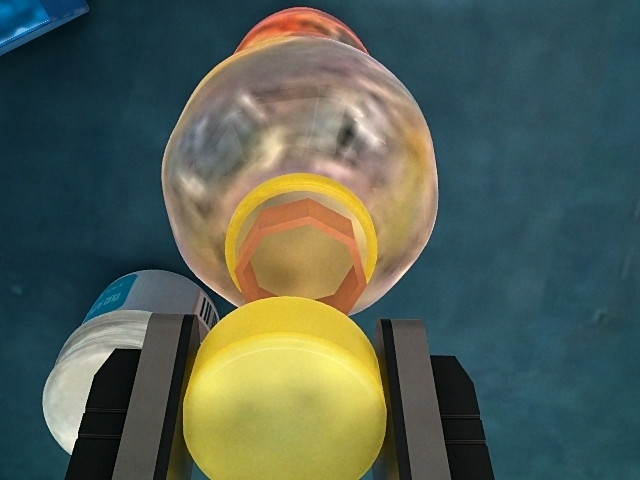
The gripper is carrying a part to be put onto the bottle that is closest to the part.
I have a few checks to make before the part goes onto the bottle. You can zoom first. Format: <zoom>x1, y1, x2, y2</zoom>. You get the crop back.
<zoom>160, 130, 490, 460</zoom>
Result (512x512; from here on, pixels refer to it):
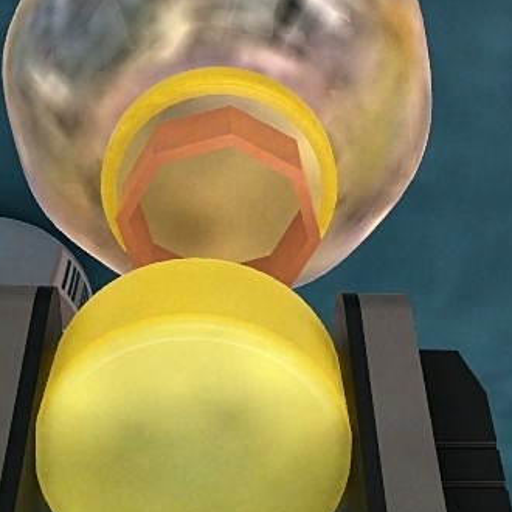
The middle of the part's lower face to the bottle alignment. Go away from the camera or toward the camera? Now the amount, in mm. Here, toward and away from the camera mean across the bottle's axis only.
toward, 7.8 mm
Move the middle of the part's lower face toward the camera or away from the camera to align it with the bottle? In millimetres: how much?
toward, 7.8 mm
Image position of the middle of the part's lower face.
(197, 381)
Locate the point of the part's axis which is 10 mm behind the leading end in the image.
(194, 439)
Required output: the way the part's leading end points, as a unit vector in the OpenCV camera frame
[-0.01, -0.37, 0.93]
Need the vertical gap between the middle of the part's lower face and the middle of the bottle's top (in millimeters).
19.6 mm
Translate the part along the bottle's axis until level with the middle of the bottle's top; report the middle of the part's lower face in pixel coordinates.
(200, 288)
